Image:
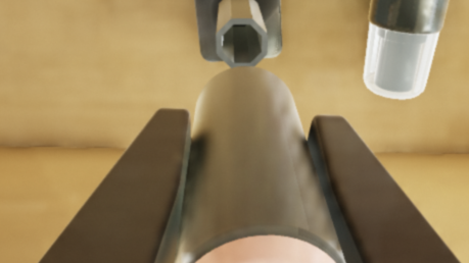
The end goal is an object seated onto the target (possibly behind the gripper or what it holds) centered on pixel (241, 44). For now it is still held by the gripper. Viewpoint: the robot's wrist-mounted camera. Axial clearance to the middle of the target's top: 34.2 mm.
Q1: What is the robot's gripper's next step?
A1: Move the object 3 mm closer to the camera. Then guide it straight on.
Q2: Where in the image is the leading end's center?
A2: [245, 113]
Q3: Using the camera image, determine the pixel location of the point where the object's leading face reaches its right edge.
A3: [295, 108]
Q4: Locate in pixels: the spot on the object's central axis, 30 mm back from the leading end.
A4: [254, 217]
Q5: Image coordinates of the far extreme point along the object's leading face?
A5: [250, 157]
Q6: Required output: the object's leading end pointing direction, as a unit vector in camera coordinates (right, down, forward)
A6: [-0.11, -0.39, 0.91]
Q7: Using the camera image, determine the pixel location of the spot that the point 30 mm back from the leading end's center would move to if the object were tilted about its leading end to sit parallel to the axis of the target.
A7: [255, 216]
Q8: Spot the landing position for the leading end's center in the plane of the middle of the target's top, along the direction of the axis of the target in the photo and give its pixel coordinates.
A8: [240, 57]
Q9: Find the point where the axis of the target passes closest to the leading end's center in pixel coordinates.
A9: [247, 96]
